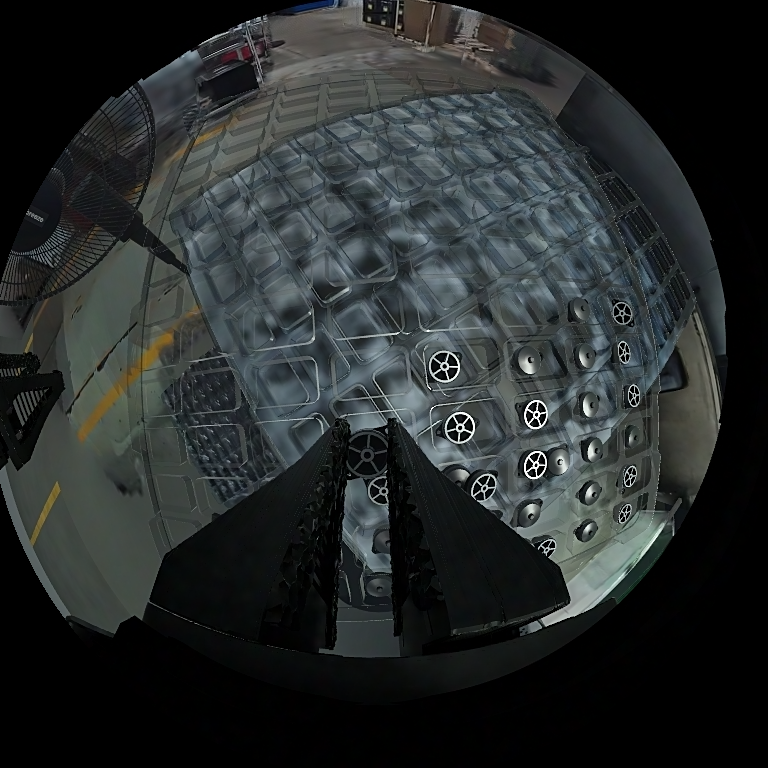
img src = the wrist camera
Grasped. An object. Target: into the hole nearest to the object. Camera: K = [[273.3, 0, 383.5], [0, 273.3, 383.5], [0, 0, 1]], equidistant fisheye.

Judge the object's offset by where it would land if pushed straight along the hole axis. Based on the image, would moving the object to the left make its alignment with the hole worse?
Yes
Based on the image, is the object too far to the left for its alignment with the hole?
Yes
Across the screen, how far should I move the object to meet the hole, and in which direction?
3.6 mm to the right
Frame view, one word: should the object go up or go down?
up
